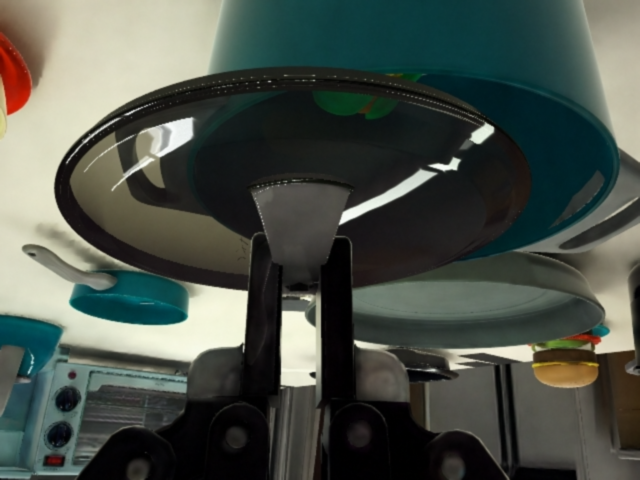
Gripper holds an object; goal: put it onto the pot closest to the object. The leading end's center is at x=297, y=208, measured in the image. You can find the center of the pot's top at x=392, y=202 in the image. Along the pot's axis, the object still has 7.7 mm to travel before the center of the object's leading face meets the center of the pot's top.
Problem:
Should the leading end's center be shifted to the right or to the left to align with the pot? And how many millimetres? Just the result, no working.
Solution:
right, 25 mm

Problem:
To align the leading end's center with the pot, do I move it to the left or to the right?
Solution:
right

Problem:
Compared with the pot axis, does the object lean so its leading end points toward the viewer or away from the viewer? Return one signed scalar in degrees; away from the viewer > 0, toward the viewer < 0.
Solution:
+1

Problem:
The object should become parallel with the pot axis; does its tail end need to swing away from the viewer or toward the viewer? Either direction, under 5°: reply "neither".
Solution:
neither

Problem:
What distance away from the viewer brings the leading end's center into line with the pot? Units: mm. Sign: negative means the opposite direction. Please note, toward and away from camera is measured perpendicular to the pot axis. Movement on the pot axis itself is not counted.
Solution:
+11

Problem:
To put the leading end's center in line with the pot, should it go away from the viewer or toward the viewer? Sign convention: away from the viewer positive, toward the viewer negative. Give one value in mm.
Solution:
+11

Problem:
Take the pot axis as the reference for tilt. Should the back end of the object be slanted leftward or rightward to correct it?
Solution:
It should be slanted leftward.

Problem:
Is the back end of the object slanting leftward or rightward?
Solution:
It slants rightward.
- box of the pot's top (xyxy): [186, 71, 621, 266]
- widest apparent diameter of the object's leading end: 446 px
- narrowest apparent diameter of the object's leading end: 211 px
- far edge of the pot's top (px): x=378, y=266
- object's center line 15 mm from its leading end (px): x=298, y=262
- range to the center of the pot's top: 15.3 cm
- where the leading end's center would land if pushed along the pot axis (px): x=299, y=181
